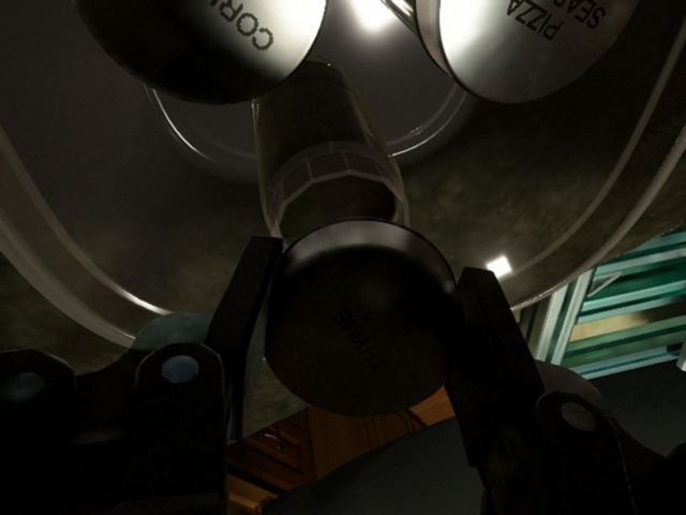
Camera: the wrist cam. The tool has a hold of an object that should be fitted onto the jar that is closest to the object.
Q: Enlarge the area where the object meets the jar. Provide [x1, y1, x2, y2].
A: [140, 70, 520, 450]
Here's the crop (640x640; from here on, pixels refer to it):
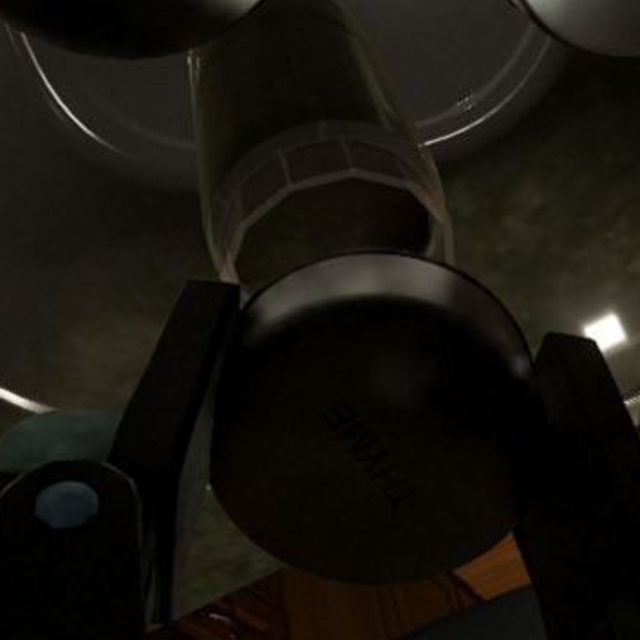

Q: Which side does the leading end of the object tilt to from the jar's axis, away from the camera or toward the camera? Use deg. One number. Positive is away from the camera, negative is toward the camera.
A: 19

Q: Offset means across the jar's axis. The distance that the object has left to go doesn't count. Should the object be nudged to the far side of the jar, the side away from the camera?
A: No
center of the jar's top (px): (340, 273)
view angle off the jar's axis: 40°
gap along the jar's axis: 22 mm
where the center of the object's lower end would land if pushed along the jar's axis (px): (344, 295)
